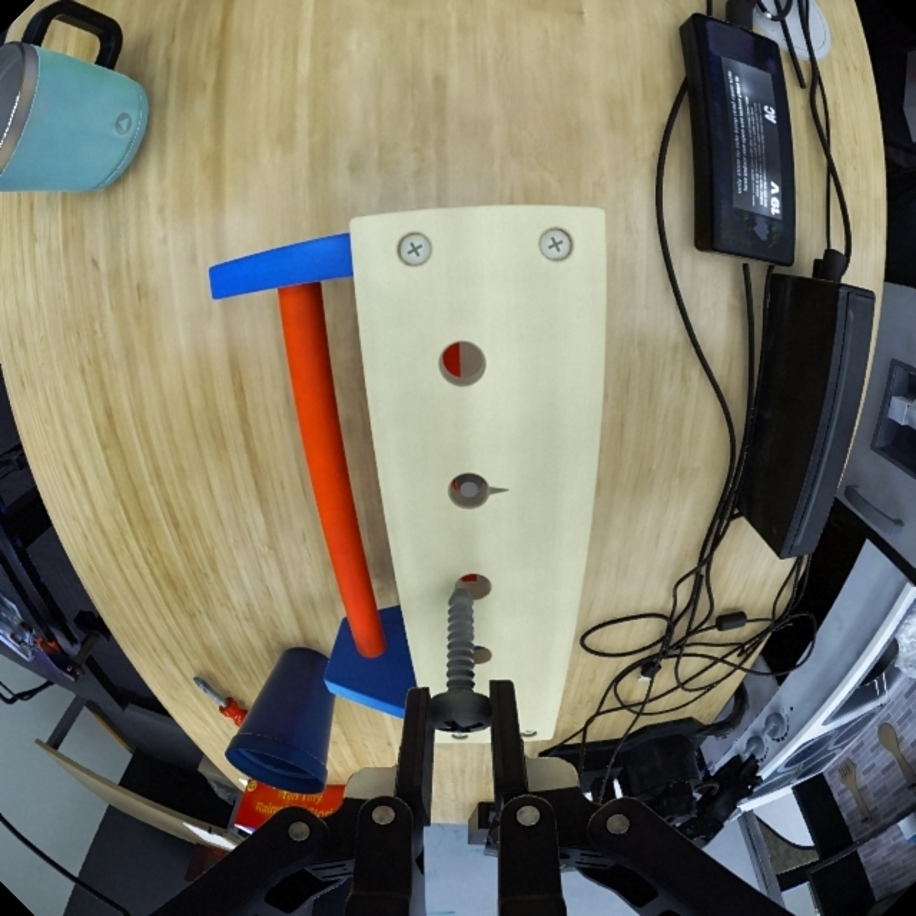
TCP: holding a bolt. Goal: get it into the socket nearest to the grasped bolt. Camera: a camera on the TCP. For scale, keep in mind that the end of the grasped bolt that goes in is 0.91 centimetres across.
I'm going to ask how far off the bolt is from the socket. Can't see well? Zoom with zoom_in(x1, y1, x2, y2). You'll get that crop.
zoom_in(380, 550, 530, 700)
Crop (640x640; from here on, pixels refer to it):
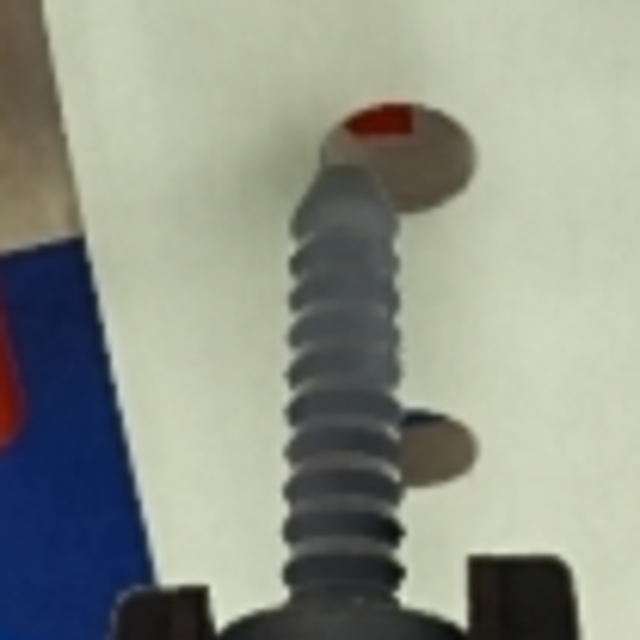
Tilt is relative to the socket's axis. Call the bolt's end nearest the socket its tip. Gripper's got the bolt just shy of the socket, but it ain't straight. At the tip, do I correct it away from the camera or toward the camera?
Away
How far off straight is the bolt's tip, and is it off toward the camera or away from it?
13°, toward the camera
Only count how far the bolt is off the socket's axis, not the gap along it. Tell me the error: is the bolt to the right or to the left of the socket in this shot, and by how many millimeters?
To the left, 4 millimeters
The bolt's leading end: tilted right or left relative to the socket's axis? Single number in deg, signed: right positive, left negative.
-1
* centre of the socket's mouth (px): x=399, y=160
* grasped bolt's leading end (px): x=345, y=182
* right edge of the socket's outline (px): x=471, y=161
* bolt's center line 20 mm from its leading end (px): x=344, y=391
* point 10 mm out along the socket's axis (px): x=399, y=242
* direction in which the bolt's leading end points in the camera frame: [0.01, -0.62, 0.78]
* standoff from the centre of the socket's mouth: 3 mm
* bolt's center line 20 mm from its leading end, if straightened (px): x=338, y=358
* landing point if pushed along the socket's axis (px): x=345, y=161
